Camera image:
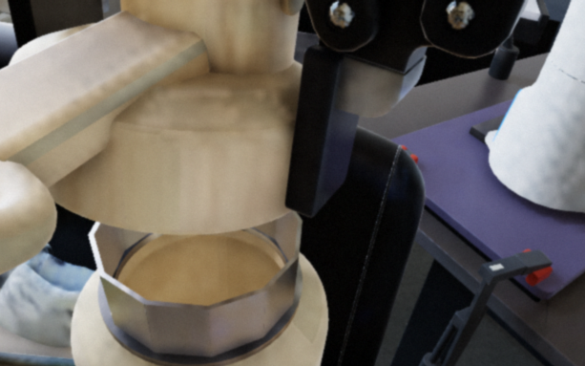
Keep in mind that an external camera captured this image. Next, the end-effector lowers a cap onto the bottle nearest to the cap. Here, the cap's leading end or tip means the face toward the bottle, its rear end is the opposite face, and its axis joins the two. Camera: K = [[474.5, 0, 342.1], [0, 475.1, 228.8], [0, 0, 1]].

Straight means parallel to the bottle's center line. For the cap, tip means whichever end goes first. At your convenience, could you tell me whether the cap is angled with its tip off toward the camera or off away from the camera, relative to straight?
Toward

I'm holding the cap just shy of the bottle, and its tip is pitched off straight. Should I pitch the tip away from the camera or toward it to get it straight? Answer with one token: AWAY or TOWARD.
AWAY

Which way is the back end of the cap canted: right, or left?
It's canted right.

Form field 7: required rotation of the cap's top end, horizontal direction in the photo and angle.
Left, 5°

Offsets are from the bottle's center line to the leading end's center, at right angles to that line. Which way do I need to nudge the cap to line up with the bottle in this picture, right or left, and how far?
Right, 3.0 mm

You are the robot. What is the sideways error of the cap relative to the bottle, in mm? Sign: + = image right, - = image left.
-3.0 mm

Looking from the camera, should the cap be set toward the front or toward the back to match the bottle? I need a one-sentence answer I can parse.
It should be set toward the back.
